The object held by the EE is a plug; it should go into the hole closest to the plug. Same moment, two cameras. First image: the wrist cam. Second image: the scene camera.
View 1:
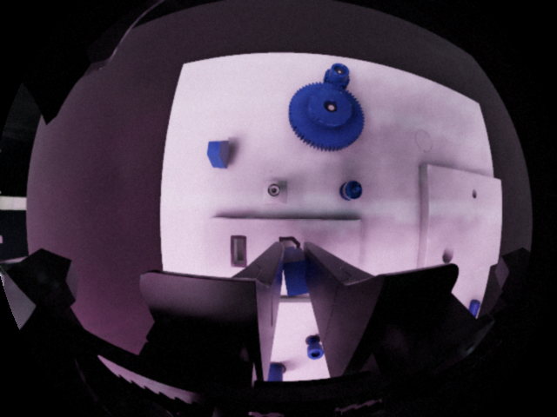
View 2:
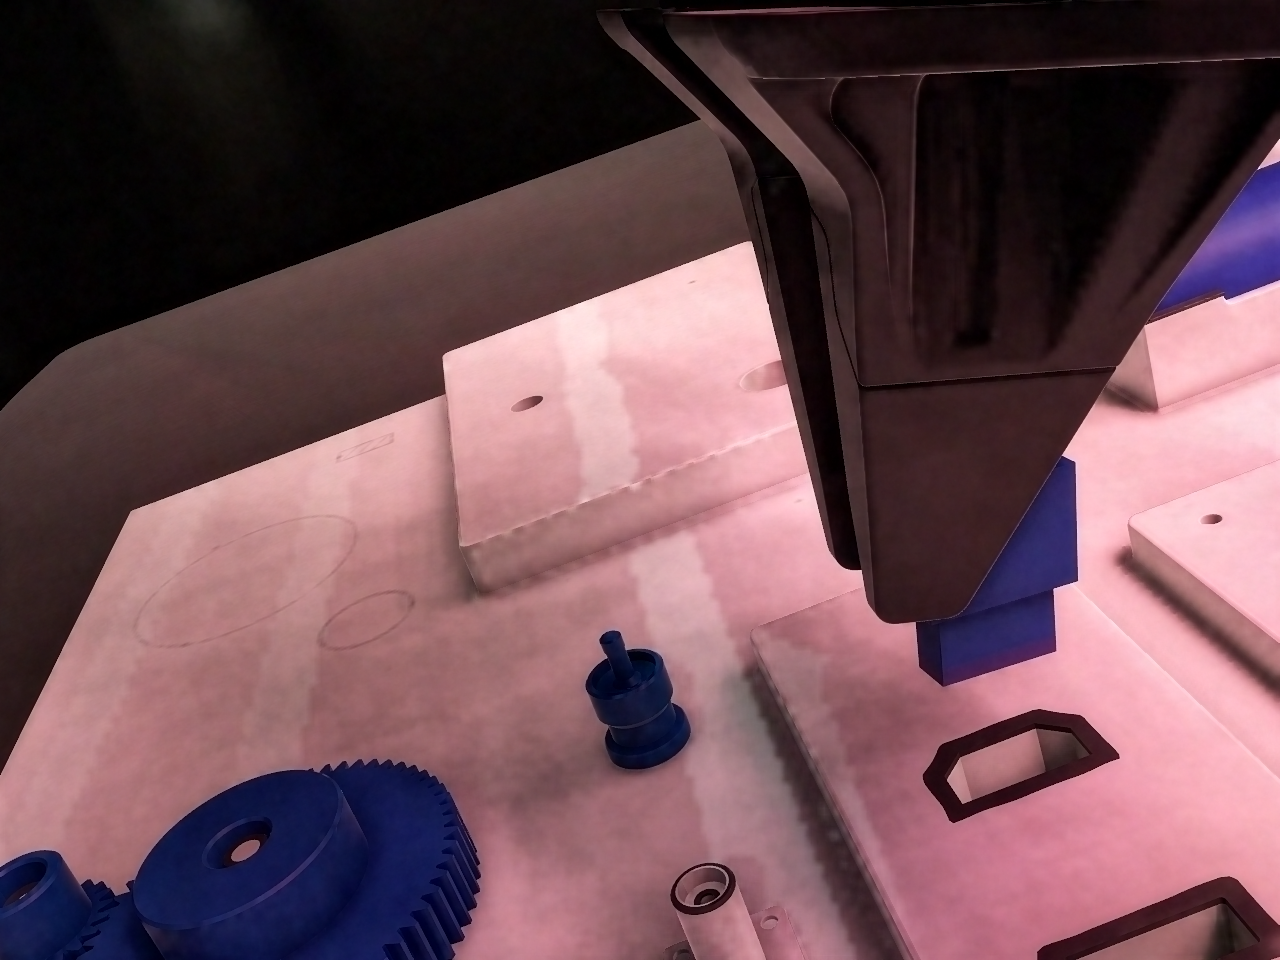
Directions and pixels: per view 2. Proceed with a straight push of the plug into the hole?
Not yet. Tilt the plug's back end 10 degrees to the left and 5 degrees nearer to the camera, pivoting on its leading end. Move the plug 2 mm nearer to the camera. Then guide it straight in.
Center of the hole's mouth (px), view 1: (289, 252)
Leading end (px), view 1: (292, 258)
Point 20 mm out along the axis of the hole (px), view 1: (290, 259)
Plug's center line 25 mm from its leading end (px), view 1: (295, 277)
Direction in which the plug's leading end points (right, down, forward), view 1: [-0.01, -0.18, 0.98]
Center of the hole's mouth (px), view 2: (1011, 757)
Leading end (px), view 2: (983, 655)
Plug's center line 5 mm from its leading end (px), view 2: (981, 622)
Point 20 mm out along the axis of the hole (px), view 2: (980, 637)
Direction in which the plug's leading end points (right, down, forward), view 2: [0.14, 0.93, 0.35]
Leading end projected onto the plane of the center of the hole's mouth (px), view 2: (1007, 750)
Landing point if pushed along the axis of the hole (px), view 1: (291, 253)
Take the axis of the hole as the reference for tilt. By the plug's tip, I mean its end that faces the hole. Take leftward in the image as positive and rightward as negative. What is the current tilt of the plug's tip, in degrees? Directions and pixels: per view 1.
2°
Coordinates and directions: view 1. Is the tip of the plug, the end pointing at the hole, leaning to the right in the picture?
No
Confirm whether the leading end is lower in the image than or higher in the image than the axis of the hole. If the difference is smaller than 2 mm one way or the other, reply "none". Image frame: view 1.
none
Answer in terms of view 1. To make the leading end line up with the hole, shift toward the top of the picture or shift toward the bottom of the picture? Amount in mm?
0 mm
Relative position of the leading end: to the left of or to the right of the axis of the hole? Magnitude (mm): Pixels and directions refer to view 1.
Right, 2 mm
